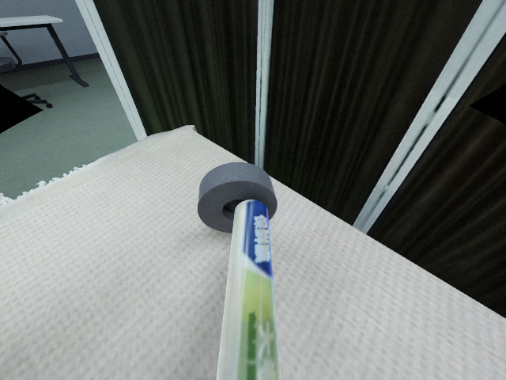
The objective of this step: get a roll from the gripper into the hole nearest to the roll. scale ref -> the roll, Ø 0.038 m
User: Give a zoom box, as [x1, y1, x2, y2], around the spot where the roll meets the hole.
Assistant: [150, 130, 350, 330]
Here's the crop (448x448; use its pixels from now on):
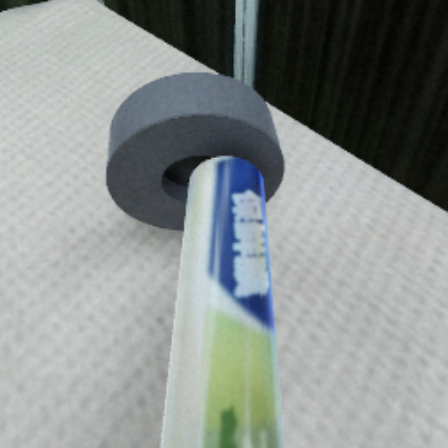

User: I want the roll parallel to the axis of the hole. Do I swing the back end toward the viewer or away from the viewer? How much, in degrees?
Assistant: 8° away

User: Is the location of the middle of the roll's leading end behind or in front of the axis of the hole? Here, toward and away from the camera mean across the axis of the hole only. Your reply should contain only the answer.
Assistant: in front

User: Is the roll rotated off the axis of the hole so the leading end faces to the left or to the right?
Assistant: right
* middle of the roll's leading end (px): (226, 182)
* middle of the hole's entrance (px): (197, 180)
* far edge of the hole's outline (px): (200, 202)
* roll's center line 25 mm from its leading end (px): (226, 219)
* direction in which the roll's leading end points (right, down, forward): [0.00, -0.60, 0.80]
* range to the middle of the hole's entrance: 25.0 cm
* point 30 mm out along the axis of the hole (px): (201, 227)
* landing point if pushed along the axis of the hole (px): (224, 169)
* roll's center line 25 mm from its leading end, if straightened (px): (232, 223)
